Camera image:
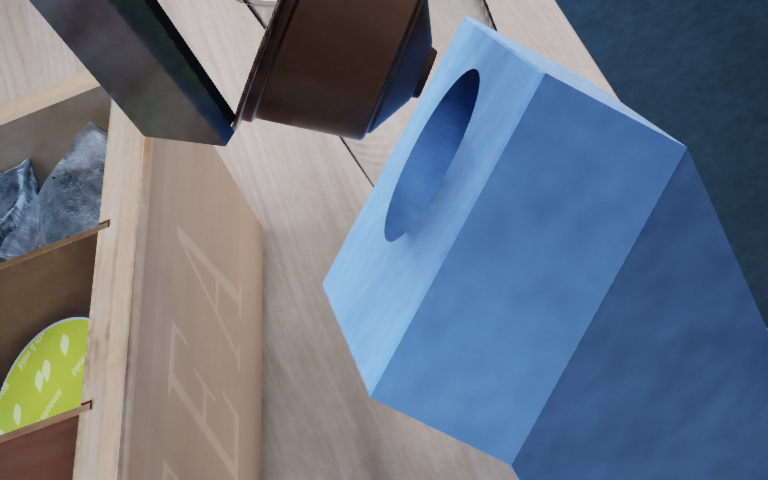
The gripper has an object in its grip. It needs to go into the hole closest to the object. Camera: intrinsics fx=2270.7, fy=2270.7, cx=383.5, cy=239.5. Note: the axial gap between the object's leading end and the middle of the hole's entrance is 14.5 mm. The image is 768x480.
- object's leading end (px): [428, 74]
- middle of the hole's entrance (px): [431, 155]
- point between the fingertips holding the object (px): [256, 24]
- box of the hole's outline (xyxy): [384, 69, 479, 241]
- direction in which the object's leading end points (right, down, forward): [0.93, 0.37, 0.04]
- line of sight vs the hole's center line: 78°
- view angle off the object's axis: 88°
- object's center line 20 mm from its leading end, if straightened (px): [347, 32]
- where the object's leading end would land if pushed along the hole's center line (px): [485, 104]
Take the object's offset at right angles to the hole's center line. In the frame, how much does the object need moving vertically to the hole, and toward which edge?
16 mm, toward the bottom edge
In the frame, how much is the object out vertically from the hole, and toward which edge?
16 mm, toward the top edge
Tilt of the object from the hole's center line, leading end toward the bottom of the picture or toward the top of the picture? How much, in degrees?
up, 5°
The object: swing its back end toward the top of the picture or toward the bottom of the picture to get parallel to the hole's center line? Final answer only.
up
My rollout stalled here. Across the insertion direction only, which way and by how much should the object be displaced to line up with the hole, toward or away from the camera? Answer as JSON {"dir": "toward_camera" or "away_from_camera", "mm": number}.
{"dir": "away_from_camera", "mm": 26}
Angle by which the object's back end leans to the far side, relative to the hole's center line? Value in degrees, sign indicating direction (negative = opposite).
+10
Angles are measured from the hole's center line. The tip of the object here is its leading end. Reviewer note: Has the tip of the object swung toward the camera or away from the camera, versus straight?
The tip has swung 10° toward the camera.
